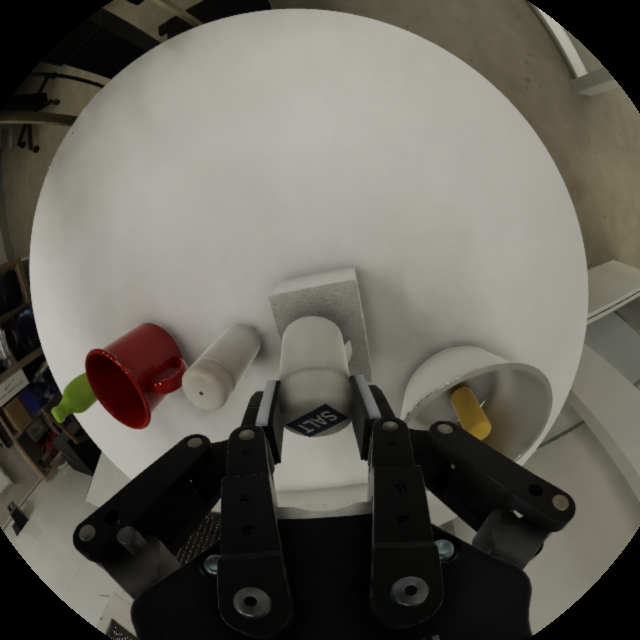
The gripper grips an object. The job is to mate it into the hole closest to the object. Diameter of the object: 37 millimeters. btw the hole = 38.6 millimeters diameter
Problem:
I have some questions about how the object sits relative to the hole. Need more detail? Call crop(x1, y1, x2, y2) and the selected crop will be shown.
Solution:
crop(190, 210, 430, 450)
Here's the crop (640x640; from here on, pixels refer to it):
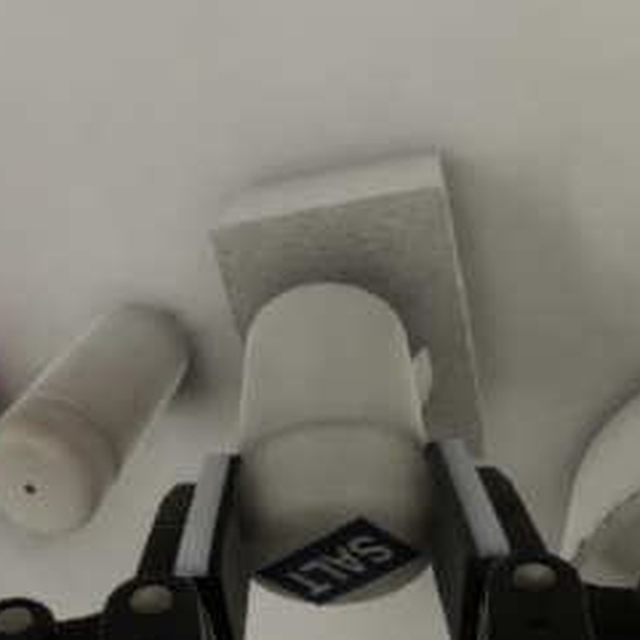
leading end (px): (326,343)
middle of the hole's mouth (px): (356,375)
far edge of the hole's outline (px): (341,435)
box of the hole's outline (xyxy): [283, 306, 431, 437]
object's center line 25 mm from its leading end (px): (329,420)
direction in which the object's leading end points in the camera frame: [-0.05, -0.58, 0.81]
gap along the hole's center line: 13.3 mm
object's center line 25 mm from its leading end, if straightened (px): (309,397)
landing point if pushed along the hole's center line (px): (333,320)
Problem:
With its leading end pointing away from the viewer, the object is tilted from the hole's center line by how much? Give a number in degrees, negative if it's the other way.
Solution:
-11
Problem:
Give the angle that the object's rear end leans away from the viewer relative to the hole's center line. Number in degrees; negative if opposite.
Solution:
+11
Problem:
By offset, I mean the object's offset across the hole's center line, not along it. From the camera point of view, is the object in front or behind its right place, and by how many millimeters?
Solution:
In front, 13.6 mm
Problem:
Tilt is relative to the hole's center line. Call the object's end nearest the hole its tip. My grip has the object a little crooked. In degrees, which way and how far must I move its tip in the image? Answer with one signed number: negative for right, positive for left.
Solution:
-12°
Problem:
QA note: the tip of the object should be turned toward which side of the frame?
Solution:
Right
